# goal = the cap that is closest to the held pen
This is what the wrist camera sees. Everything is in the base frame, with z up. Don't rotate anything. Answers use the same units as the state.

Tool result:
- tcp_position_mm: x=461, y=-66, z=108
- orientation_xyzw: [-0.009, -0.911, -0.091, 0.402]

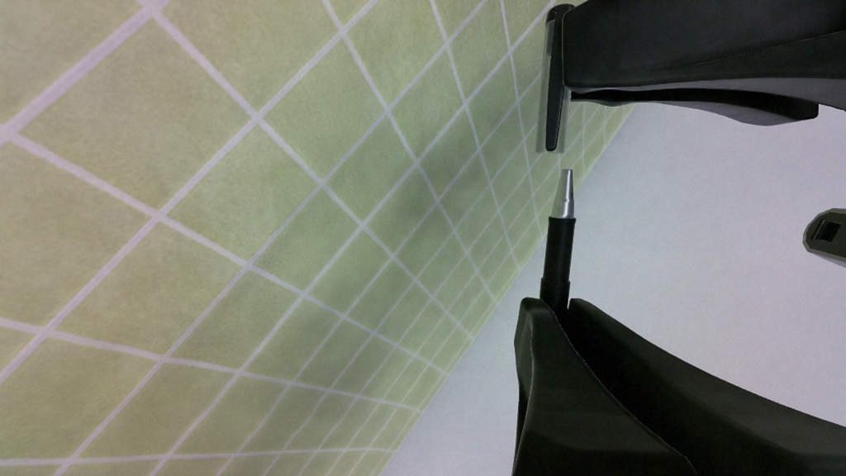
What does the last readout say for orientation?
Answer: [-0.009, -0.911, -0.091, 0.402]
